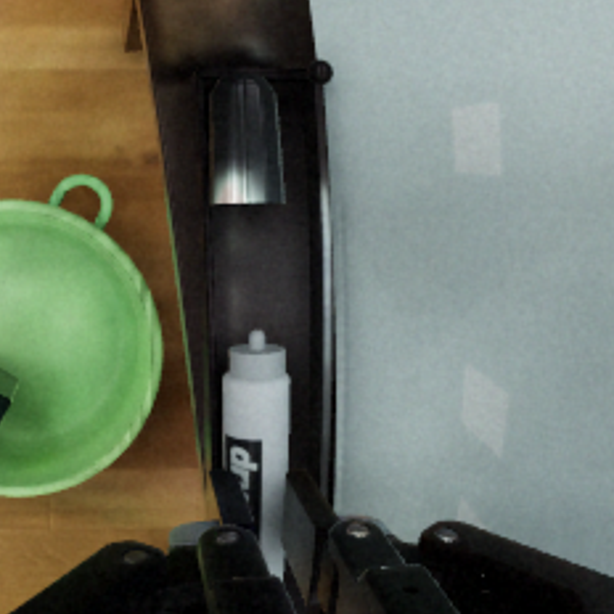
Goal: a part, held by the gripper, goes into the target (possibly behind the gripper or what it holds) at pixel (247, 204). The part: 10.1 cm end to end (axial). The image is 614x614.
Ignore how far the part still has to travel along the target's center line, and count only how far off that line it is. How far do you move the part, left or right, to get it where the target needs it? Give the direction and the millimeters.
1.5 mm left
